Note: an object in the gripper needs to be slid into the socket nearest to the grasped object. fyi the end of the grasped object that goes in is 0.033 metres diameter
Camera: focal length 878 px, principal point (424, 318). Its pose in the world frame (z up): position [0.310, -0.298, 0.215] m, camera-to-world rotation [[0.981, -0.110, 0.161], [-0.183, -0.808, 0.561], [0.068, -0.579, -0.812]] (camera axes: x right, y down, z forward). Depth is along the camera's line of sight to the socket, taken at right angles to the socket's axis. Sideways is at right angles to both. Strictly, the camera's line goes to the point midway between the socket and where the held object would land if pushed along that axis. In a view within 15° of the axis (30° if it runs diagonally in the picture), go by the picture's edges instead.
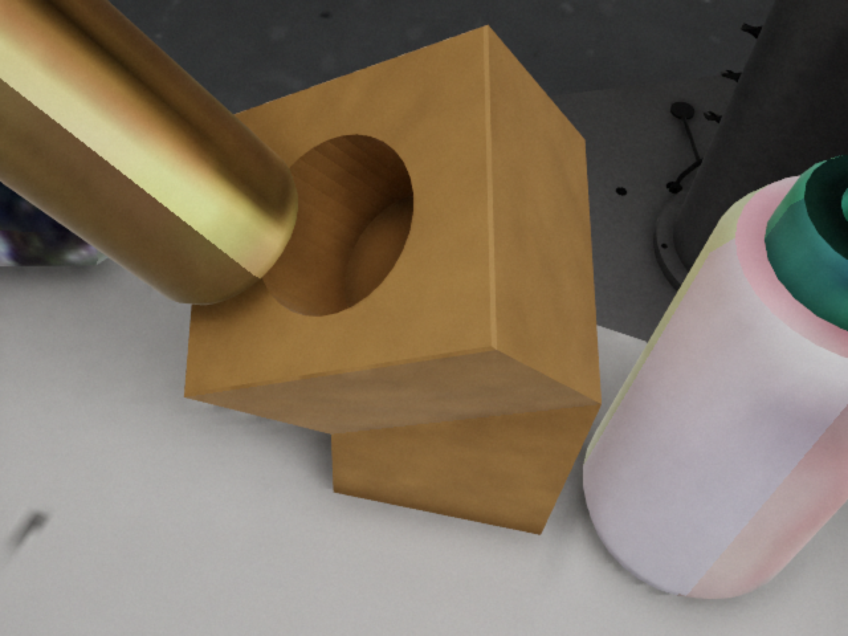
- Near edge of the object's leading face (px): (280, 259)
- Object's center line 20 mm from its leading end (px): (153, 169)
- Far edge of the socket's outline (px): (271, 193)
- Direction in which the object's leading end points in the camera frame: [0.43, 0.42, 0.80]
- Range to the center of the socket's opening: 15.9 cm
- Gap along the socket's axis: 5.5 mm
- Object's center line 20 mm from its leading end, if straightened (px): (143, 188)
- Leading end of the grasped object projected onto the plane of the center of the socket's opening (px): (246, 239)

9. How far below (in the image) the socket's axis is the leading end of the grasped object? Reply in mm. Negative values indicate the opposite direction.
9.9

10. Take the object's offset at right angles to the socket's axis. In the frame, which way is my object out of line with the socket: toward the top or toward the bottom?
bottom

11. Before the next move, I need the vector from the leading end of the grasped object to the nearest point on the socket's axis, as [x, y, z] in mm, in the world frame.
[15.4, -7.1, 10.4]

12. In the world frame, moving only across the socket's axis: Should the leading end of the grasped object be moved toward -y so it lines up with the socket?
Yes

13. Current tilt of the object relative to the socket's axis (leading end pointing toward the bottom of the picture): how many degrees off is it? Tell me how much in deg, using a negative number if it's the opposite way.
10

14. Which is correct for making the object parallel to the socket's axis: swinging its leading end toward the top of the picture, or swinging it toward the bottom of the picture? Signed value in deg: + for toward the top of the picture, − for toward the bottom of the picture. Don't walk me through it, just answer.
10

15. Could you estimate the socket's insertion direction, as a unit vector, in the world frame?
[0.60, 0.16, -0.78]

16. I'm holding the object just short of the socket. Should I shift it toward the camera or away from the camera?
I should shift it toward the camera.
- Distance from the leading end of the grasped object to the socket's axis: 19.9 mm
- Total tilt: 11°
